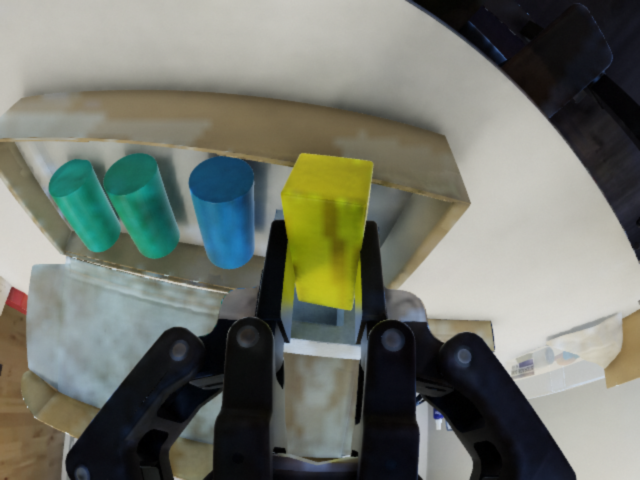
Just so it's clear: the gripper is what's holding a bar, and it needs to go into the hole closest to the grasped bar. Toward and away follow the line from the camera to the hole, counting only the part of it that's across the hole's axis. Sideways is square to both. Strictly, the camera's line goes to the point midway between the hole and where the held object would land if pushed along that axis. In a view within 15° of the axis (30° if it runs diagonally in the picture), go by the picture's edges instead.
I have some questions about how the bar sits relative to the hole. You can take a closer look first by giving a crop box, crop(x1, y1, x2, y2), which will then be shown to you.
crop(170, 110, 440, 380)
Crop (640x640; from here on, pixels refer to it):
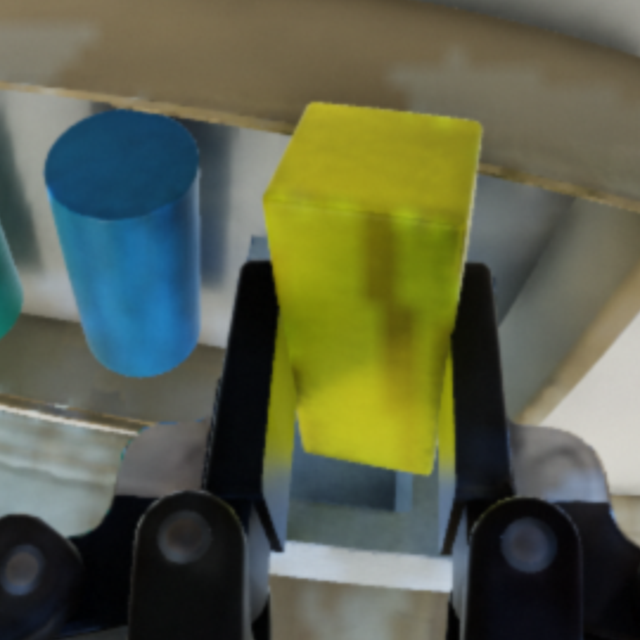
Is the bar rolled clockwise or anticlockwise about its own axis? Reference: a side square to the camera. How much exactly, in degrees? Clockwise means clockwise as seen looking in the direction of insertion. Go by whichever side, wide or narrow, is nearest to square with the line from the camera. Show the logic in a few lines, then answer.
Across its leading end, its midline runs from (316, 406) to (440, 428)
Square to the camera, that would run from (314, 416) to (441, 417)
So it's rolled about 11° clockwise
Answer: clockwise, 11°
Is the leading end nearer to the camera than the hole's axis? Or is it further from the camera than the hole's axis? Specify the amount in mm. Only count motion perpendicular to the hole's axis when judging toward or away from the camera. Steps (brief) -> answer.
Leading end at (377, 417), hole at (346, 446)
Gap along the axis ≈ 13.9 mm
Pushed straight in, it lands at (363, 445)
Its miss has a component of 7.9 px further from the camera
Scale that way ≈ 4.48 px/mm
Offset = 7.9 / 4.48 = 1.8 mm
Answer: further, 1.8 mm
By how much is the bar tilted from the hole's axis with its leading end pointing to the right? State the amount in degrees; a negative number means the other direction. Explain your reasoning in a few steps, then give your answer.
Leading end at (377, 417)
50 mm back along its center line: (379, 216)
If it were straight, that would be at (458, 254)
The difference has a component of 89.2 px to the left
At about 7.81 px/mm, that's 89.2 / 7.81 = 11.4 mm
Its back end leans asin(11.4 / 50) = 13° that way, so its leading end points to the right
Answer: +13
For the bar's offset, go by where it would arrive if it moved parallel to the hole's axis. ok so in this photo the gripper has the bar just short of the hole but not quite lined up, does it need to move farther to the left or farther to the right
farther to the left
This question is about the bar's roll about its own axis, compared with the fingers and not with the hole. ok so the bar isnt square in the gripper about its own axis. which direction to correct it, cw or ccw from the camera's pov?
ccw
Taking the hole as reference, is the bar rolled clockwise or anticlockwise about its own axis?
clockwise
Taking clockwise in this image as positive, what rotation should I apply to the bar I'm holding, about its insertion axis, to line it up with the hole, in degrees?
-9°
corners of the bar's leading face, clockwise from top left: (329, 362), (448, 382), (431, 478), (301, 454)
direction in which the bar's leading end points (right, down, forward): [0.02, 0.64, 0.76]
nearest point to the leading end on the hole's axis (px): (358, 418)
